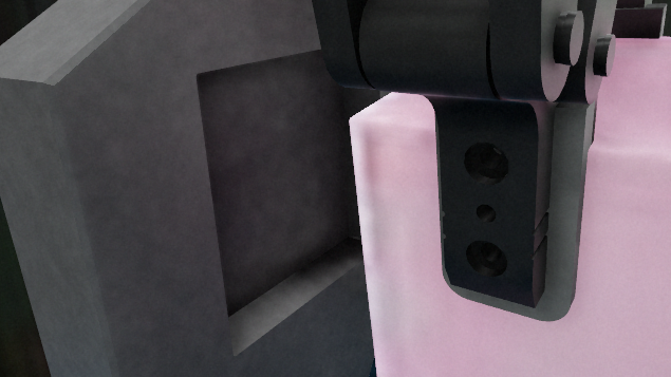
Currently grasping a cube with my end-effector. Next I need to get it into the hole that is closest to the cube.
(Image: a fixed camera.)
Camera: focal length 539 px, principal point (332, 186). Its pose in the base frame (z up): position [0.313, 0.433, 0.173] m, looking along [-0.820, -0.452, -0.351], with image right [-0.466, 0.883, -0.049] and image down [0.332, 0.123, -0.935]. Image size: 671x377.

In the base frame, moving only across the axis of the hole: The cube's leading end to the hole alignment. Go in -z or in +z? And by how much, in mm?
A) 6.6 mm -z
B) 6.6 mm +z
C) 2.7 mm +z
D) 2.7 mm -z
C

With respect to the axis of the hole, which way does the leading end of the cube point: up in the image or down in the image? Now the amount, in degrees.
0 degrees

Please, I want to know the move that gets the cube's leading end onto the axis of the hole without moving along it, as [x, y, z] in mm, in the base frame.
[11.4, -1.6, 2.7]

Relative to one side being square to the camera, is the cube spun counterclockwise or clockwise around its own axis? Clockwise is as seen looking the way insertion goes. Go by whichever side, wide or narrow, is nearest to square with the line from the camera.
Counterclockwise

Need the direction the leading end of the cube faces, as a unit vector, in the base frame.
[-0.14, -0.99, 0.01]

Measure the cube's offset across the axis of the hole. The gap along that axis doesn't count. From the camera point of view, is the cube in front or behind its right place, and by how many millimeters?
Behind, 11.6 mm

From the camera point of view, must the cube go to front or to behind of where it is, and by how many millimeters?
To front, 11.6 mm

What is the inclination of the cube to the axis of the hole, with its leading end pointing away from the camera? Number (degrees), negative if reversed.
0

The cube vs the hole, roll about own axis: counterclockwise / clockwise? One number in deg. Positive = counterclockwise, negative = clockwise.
7

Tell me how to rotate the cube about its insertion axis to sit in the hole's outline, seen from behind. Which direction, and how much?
Clockwise, 7 degrees

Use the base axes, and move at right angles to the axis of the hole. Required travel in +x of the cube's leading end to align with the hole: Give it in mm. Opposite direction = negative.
11.4
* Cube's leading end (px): (435, 197)
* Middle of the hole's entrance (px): (313, 182)
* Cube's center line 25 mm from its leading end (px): (534, 218)
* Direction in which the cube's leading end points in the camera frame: [-0.81, -0.18, 0.56]
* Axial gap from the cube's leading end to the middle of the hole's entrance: 30.8 mm
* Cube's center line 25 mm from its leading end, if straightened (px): (534, 217)
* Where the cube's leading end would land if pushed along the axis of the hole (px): (338, 178)
